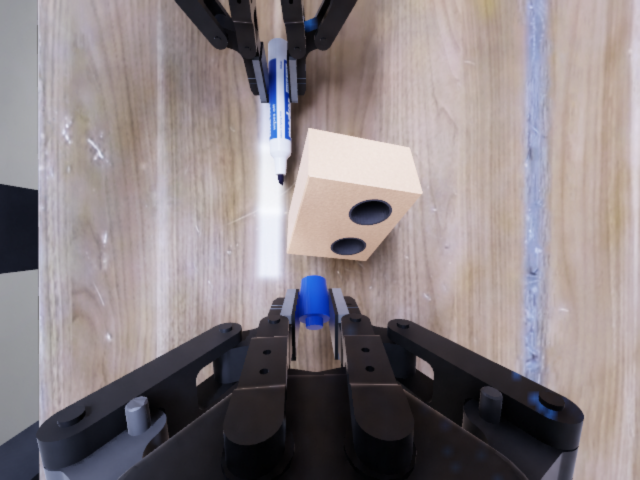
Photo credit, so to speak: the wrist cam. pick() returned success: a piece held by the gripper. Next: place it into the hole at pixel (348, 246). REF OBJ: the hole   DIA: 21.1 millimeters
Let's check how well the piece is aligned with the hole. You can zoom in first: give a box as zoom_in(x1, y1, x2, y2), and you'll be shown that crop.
zoom_in(230, 210, 380, 360)
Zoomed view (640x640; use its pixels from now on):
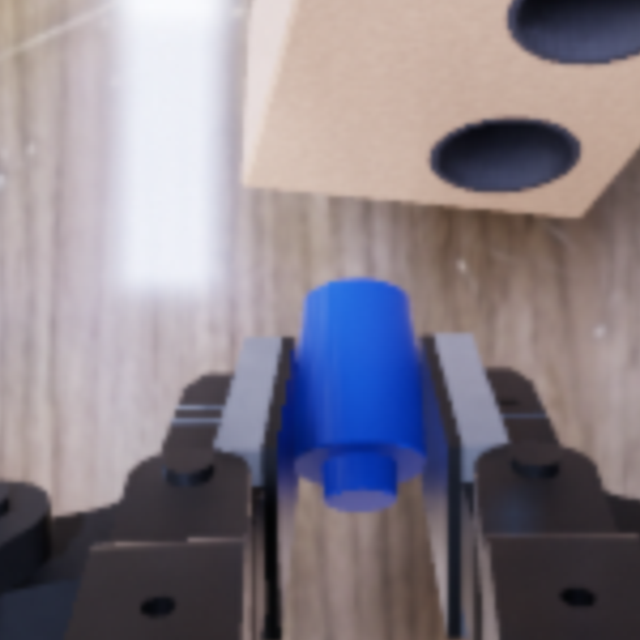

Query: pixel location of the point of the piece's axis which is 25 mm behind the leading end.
x=360, y=476

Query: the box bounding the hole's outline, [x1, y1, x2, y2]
[437, 121, 572, 189]

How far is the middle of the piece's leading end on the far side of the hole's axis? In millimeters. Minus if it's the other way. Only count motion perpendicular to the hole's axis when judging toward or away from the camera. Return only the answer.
-5.7

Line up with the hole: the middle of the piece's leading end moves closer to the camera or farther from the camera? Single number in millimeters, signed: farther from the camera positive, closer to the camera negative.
5.7

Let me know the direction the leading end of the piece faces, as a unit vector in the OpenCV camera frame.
[-0.03, -0.82, 0.58]

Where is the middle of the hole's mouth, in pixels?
x=504, y=157

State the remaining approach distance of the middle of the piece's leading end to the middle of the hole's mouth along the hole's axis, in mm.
25.9 mm

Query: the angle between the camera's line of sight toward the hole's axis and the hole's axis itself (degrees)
60 degrees

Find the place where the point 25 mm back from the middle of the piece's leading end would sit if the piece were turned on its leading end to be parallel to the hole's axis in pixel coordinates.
x=358, y=480

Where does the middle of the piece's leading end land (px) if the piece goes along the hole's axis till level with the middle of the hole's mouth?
x=355, y=145

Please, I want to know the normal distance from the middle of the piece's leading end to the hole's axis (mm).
23.7 mm
